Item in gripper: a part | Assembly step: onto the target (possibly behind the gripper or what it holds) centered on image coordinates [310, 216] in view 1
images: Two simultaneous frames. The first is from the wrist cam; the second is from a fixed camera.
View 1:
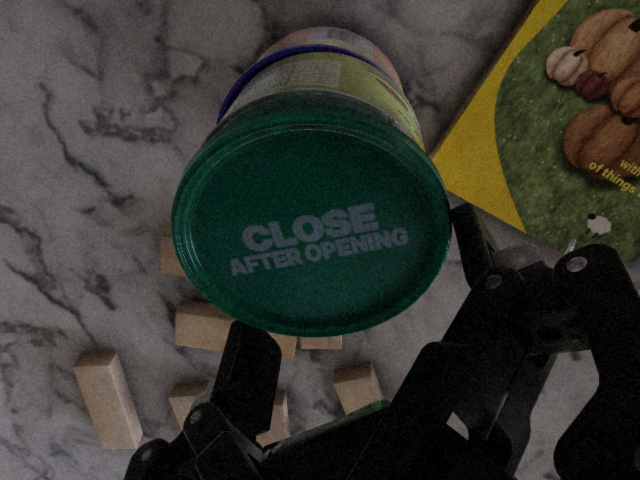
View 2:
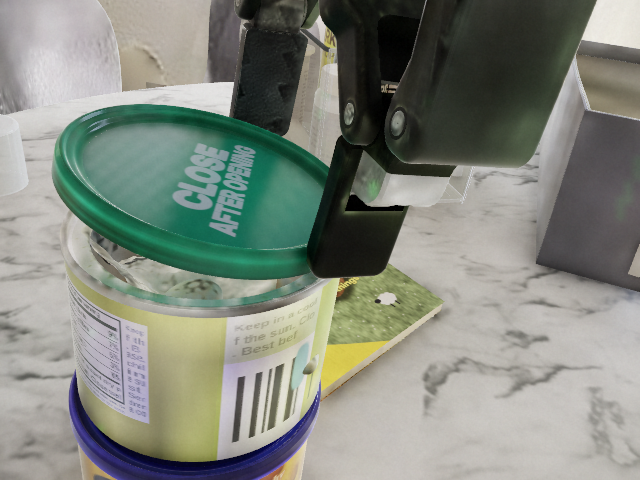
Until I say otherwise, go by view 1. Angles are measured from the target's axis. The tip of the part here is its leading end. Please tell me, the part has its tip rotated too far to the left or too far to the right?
Too far to the left.
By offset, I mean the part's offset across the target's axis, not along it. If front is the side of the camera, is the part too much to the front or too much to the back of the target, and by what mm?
Too much to the front, 0.6 mm.
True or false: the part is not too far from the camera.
True
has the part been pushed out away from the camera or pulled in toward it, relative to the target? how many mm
pulled in toward the camera, 0.6 mm
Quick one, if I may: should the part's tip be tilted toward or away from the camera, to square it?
Away
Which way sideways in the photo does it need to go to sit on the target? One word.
left
